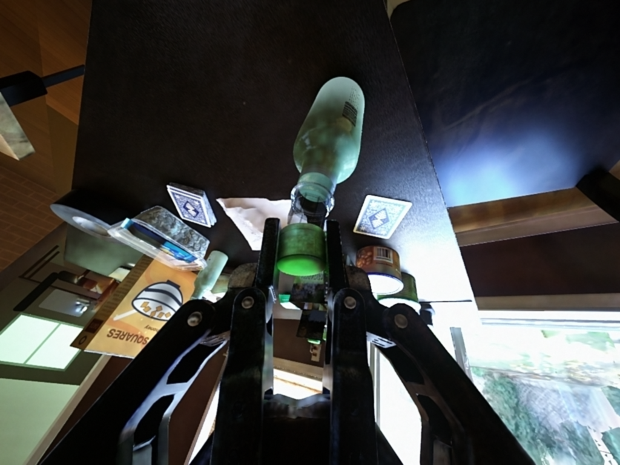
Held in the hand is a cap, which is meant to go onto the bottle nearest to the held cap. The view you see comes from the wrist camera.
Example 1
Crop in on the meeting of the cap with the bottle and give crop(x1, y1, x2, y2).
crop(240, 180, 340, 280)
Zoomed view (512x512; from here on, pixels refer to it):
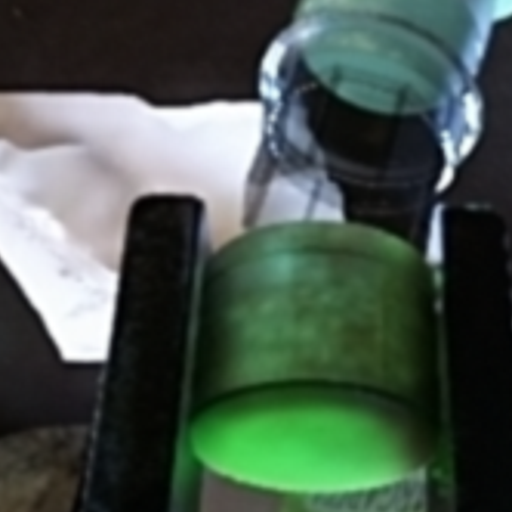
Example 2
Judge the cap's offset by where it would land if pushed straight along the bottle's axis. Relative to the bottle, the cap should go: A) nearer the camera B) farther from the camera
A
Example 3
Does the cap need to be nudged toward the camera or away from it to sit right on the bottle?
Toward it
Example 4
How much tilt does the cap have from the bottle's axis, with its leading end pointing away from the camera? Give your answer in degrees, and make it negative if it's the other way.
-0.1
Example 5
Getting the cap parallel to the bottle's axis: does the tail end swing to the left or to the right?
Left
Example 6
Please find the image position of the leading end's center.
(319,291)
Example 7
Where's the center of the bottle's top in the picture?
(332,228)
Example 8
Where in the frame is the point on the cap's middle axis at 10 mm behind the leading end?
(316,374)
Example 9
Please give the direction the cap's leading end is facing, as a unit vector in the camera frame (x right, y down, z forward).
[0.01, -0.83, 0.56]
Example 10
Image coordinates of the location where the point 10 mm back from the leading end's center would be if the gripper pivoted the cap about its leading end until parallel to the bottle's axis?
(297,370)
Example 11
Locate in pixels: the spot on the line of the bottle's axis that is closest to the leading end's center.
(326,251)
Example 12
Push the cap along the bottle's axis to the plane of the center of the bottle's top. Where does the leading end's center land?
(326,268)
